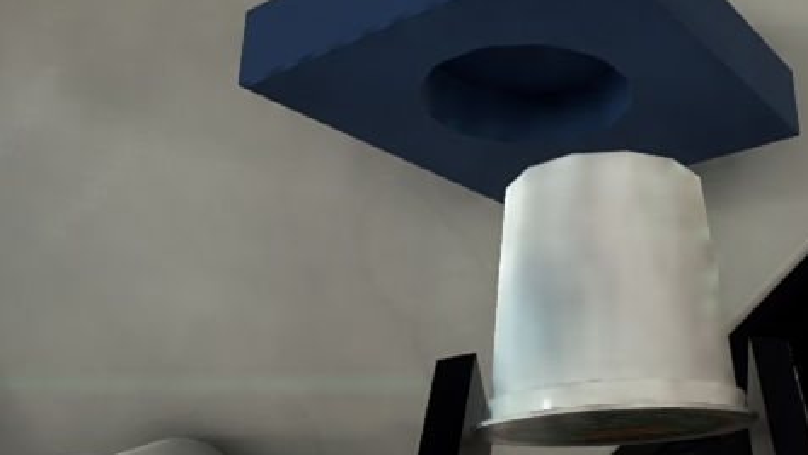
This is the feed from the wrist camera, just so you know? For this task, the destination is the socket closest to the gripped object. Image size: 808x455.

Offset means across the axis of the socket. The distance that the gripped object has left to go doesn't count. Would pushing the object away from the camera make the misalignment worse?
Yes
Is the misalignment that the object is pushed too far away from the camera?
Yes
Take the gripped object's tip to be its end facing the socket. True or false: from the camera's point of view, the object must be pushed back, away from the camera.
False
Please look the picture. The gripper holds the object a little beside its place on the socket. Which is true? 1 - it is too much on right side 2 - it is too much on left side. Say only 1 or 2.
1
